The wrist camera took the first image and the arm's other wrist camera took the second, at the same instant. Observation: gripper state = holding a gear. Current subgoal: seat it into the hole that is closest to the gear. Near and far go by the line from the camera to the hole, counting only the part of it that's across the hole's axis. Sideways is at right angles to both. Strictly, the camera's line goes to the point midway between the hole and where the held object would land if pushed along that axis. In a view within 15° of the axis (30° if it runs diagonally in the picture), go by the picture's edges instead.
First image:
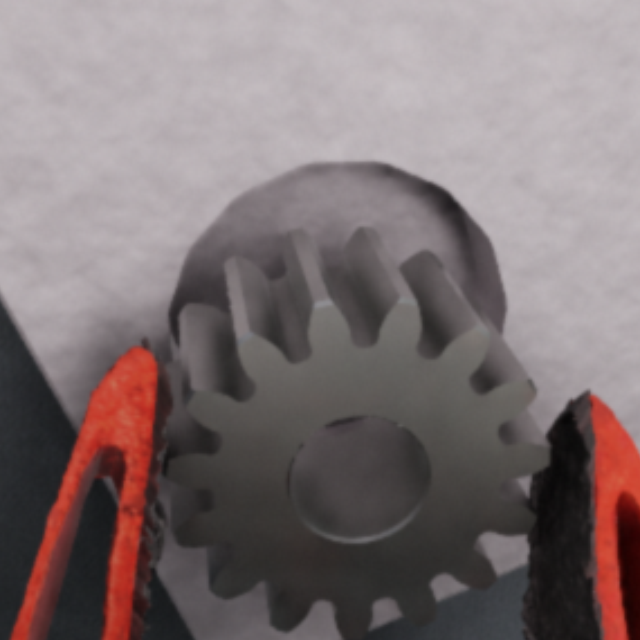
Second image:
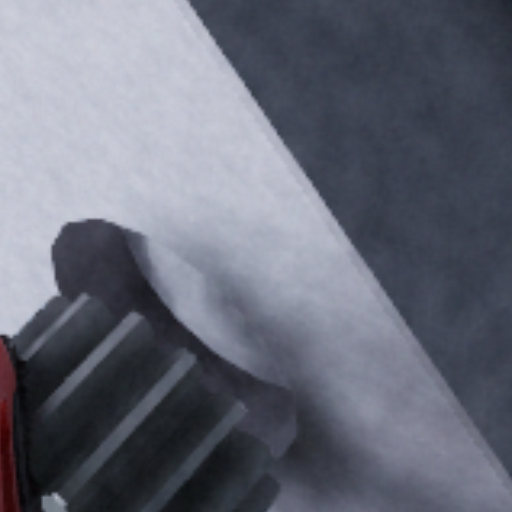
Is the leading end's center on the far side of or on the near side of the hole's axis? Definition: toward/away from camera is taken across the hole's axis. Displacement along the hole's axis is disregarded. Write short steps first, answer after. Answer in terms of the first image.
The first image: leading end at (327, 382), hole at (338, 327)
The second image: leading end at (158, 406), hole at (168, 346)
Let g be the gap along the axis, d the offset away from the first image's camera, and s the offset to the right in the first image
s ≈ -4.1 mm
In the first image it looks 5.9 mm out along the axis: 0.4 g + 0.91 d + 0.03 s = 5.9
In the second image it looks 7.0 mm out along the axis: 0.91 g - 0.39 d - 0.15 s = 7.0
Solving: g = 8.3 mm, d = 3.0 mm
Answer: Far side

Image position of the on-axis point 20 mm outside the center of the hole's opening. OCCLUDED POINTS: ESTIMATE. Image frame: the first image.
(366, 389)

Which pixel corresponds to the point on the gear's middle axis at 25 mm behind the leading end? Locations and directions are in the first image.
(358, 478)

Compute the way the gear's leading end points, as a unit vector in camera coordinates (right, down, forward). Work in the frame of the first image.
[-0.05, -0.38, 0.92]

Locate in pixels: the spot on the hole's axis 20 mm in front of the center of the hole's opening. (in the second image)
(76, 441)

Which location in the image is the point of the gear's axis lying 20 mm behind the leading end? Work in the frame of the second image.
(65, 508)

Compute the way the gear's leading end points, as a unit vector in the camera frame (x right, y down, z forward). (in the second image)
[0.64, -0.70, 0.32]

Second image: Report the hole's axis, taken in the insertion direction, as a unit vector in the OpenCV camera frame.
[0.65, -0.68, 0.33]

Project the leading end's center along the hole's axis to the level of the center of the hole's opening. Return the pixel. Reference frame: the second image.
(195, 367)

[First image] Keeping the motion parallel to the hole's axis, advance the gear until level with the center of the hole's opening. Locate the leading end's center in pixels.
(317, 357)
